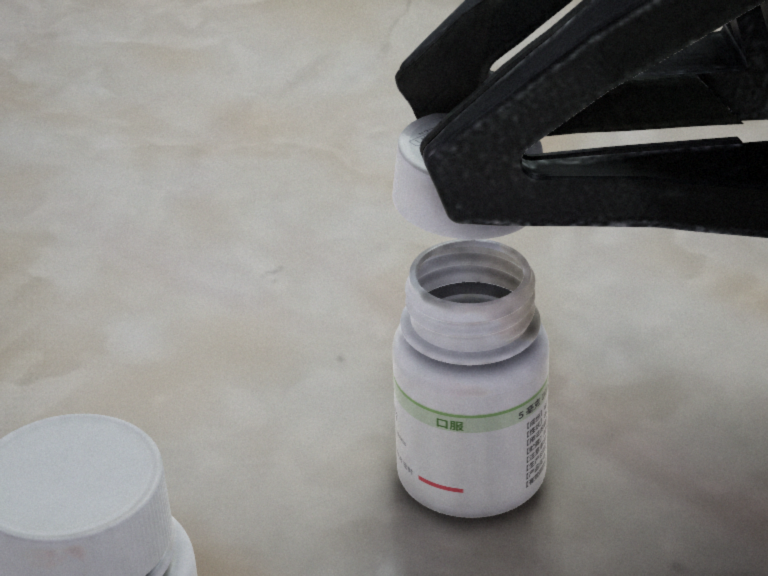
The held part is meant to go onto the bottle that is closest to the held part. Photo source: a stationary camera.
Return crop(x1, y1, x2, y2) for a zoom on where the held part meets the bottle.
crop(330, 80, 600, 350)
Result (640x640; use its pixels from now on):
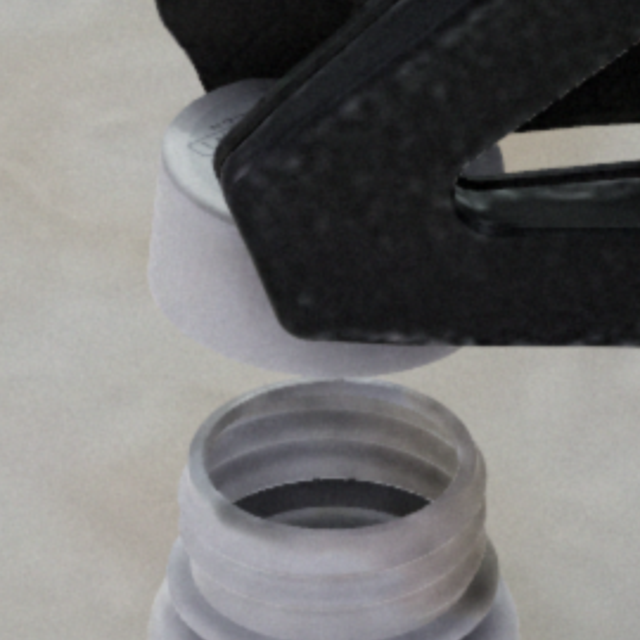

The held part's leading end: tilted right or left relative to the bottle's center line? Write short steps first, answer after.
Leading end at [323, 284]
10 mm back along its center line: [331, 168]
If it were straight, that would be at [322, 169]
The difference has a component of 9.6 px right
At about 13.69 px/mm, that's 9.6 / 13.69 = 0.7 mm
Its back end leans asin(0.7 / 10) = 4° that way, so its leading end points left
So: Left

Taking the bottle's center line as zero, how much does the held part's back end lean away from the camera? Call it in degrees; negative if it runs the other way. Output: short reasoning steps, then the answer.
If it were straight, the held part would be seen about 58° from end-on
It's seen about 59° from end-on
Its back end leans 59 - 58 = 1° farther from the camera, so its leading end points closer to the camera
So: 1

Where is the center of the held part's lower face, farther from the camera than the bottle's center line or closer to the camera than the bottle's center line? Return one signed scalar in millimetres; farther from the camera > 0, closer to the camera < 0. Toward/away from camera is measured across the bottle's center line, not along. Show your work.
Leading end at [323, 284], bottle at [332, 452]
Gap along the axis ≈ 13.5 mm
Pushed straight on, it lands at [324, 434]
Its miss has a component of 18.3 px farther from the camera
Scale that way ≈ 7.46 px/mm
Offset = 18.3 / 7.46 = 2.5 mm
So: 2.5
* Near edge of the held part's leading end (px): [323, 379]
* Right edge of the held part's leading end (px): [499, 293]
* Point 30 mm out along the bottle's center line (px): [330, 108]
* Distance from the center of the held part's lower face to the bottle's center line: 2.5 mm
